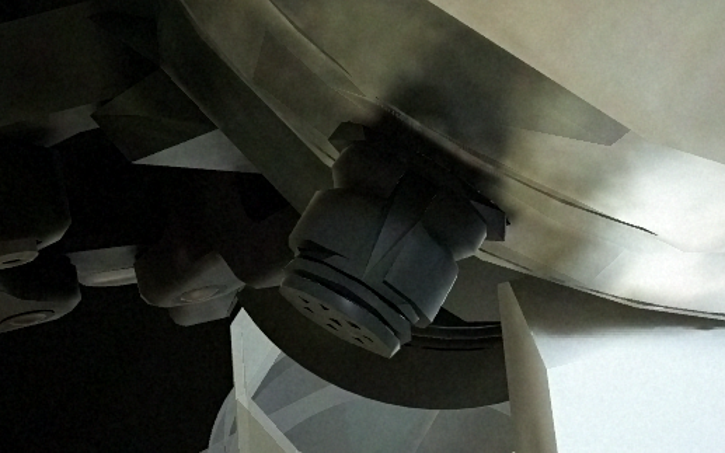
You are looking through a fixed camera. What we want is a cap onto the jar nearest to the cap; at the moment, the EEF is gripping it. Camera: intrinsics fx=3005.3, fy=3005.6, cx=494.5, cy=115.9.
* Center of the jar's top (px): [411, 347]
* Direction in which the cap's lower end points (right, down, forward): [-0.11, 0.50, 0.86]
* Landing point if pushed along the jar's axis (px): [431, 388]
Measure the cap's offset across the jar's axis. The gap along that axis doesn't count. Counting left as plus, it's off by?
-2.5 mm
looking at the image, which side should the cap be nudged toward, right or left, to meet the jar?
left
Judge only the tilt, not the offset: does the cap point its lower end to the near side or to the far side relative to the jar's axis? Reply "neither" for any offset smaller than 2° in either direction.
Far side
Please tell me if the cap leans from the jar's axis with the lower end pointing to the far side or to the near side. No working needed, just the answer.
Far side
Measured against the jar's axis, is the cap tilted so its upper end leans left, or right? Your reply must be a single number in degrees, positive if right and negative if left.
5
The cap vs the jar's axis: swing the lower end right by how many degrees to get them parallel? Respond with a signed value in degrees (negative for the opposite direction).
5
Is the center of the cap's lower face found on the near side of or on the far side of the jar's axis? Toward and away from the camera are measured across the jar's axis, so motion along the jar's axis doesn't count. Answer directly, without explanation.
Near side
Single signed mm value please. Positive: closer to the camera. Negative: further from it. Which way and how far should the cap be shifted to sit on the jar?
-6.9
